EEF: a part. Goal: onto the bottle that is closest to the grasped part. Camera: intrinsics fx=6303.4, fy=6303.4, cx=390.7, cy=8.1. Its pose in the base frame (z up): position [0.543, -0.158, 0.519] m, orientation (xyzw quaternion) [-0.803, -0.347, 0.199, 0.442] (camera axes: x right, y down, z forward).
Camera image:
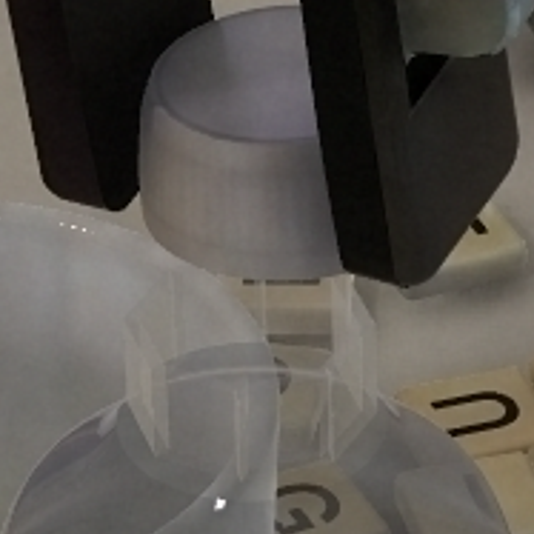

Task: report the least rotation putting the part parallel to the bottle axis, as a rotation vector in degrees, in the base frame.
[-1, 3, 0]
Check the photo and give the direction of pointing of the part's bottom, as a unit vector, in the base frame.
[0.05, 0.01, -1.00]
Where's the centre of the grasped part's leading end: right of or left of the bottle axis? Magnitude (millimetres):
right, 4.6 mm
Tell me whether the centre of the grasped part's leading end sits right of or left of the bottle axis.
right
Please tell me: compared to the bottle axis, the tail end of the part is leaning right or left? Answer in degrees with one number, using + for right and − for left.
-3
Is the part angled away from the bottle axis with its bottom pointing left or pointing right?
right
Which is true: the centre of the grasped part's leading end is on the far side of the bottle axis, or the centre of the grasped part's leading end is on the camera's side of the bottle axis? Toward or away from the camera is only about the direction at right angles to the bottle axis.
far side
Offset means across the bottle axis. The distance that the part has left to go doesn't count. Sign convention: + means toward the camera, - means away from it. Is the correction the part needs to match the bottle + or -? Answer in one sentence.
The correction is +.
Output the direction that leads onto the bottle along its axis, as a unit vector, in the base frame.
[0.00, 0.00, -1.00]
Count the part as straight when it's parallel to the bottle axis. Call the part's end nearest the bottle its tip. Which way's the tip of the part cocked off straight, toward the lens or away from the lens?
Toward
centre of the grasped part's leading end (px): (296, 196)
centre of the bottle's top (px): (248, 320)
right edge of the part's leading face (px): (451, 186)
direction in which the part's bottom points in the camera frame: [0.06, 0.86, 0.50]
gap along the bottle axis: 9.3 mm
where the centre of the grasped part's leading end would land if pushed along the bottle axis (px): (298, 282)
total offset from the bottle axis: 7.5 mm
